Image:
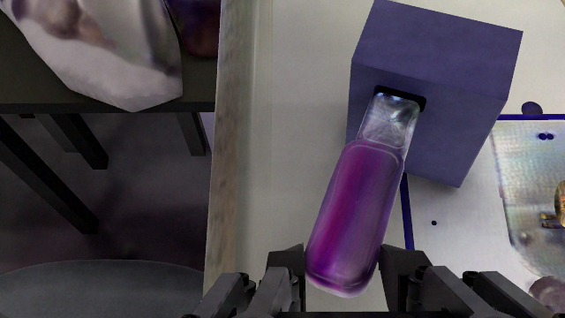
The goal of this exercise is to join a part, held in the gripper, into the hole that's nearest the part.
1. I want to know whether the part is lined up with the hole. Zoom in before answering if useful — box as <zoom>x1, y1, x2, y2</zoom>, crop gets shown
<zoom>260, 50, 470, 260</zoom>
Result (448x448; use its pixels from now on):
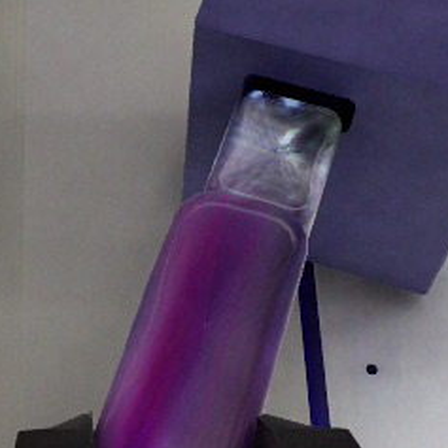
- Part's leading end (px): (290, 112)
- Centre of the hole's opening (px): (296, 103)
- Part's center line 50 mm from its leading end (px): (230, 293)
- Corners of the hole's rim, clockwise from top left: (244, 71), (358, 101), (347, 135), (239, 106)
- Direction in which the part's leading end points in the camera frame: [0.35, -0.78, 0.51]
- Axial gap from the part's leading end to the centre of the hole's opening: 1.5 mm
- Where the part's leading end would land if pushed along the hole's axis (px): (292, 107)

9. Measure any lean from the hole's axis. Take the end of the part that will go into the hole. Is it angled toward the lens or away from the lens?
Away from the lens

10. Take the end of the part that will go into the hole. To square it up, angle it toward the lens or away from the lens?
Toward the lens

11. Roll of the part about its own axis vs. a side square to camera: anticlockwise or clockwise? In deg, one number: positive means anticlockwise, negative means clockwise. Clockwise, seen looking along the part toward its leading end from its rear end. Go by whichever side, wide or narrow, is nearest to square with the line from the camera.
4

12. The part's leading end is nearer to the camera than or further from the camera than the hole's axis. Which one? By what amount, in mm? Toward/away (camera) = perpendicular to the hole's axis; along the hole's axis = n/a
Further, 1.7 mm

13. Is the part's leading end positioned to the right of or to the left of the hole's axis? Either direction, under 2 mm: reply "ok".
ok
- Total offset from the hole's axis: 1.8 mm
